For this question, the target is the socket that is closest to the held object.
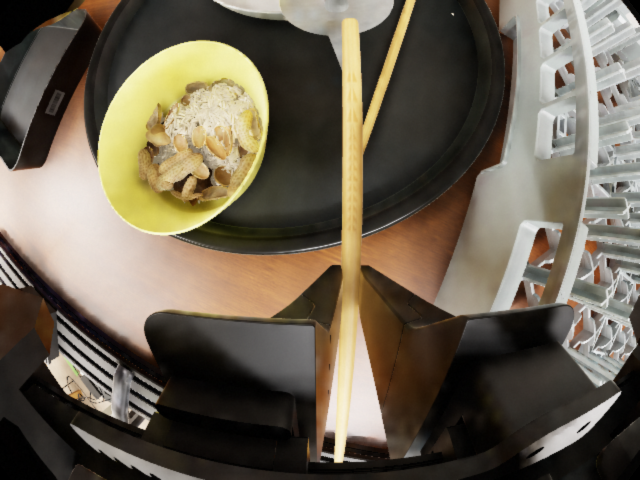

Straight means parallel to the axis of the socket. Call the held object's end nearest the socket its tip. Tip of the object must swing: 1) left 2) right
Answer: 1

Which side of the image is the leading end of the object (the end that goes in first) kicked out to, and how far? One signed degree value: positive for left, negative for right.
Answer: -2°

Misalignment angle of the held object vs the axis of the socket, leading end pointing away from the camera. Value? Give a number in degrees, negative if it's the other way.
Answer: -5

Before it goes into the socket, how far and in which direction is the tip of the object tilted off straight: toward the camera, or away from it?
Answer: 5° toward the camera
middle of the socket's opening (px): x=336, y=5
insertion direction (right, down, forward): [-0.01, -1.00, -0.09]
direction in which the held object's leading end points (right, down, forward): [0.00, -0.98, -0.18]

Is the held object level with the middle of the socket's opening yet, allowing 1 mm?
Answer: no
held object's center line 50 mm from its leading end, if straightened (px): x=356, y=128
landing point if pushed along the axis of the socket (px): x=348, y=4
